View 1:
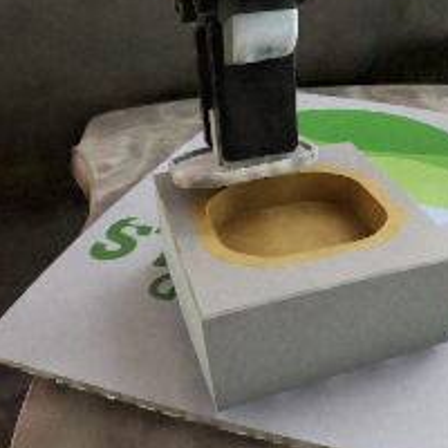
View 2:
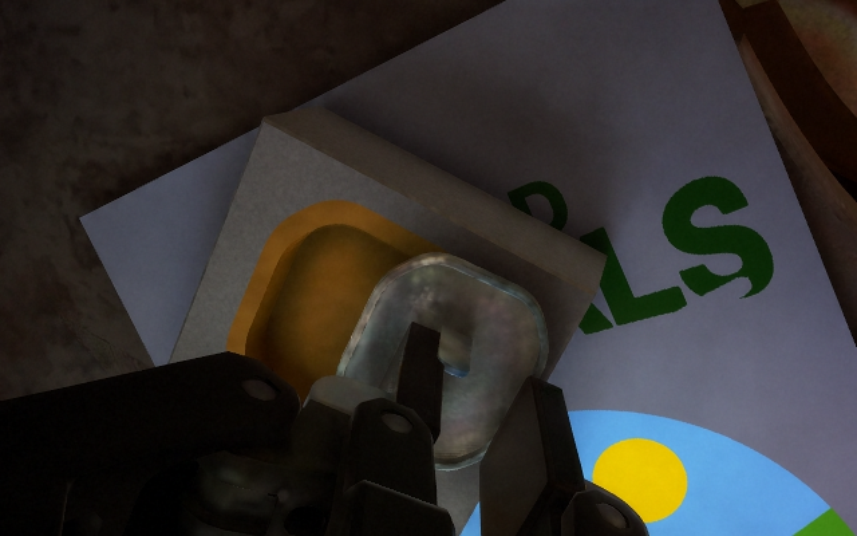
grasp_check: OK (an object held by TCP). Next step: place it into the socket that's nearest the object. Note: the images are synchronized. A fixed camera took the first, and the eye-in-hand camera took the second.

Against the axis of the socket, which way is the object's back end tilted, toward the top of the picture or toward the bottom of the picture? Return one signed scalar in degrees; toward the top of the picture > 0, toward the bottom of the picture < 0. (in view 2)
-3

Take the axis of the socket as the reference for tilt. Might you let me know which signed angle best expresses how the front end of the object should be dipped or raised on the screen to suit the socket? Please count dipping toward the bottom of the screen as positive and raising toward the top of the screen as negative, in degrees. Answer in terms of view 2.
+3°

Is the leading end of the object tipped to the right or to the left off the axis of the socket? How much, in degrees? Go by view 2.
11 deg left

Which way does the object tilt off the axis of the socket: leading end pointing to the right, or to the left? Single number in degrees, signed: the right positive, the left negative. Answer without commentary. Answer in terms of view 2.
-11
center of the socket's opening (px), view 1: [295, 208]
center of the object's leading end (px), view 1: [242, 164]
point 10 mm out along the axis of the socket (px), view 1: [296, 174]
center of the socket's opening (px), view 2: [348, 344]
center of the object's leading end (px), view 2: [441, 360]
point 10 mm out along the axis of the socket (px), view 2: [330, 361]
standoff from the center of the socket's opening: 6.4 mm
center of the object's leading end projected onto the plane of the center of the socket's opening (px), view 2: [449, 349]
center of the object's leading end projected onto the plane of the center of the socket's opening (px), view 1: [242, 185]
